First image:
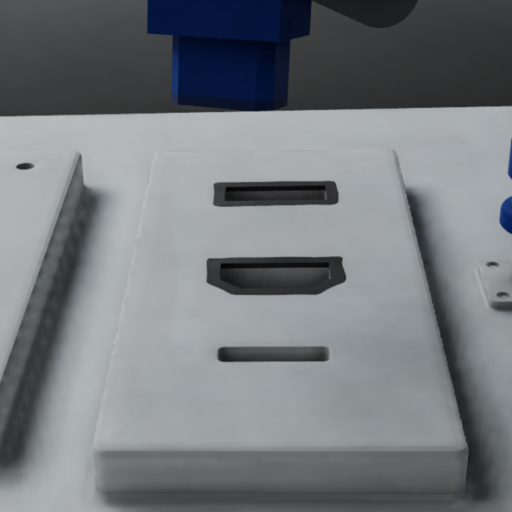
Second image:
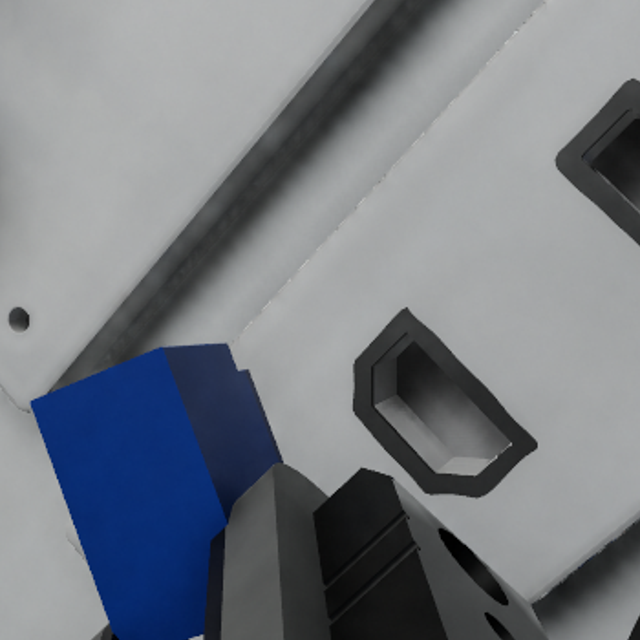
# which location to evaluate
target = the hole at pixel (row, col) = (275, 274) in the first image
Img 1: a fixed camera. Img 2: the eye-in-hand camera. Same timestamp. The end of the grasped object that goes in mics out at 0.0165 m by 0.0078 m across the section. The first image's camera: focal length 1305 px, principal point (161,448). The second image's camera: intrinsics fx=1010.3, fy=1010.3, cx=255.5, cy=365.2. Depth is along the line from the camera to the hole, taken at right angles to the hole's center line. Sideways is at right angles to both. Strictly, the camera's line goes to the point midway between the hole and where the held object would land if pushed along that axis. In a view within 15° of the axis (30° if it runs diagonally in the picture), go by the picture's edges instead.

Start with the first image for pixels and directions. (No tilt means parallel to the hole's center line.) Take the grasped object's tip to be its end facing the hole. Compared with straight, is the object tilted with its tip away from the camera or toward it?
It's tilted with its tip toward the camera.
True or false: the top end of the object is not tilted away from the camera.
False
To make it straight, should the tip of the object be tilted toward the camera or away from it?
The tip should be tilted 9° away from the camera.
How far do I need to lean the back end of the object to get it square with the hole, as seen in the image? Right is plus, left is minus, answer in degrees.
-3°
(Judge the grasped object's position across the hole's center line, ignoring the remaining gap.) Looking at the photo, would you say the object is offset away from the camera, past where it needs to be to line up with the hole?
No
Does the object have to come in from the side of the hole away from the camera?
No
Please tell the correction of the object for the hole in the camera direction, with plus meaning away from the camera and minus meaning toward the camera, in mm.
+7.4 mm
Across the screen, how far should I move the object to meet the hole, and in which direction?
7.4 mm to the right
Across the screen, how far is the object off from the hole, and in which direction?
7.4 mm to the left
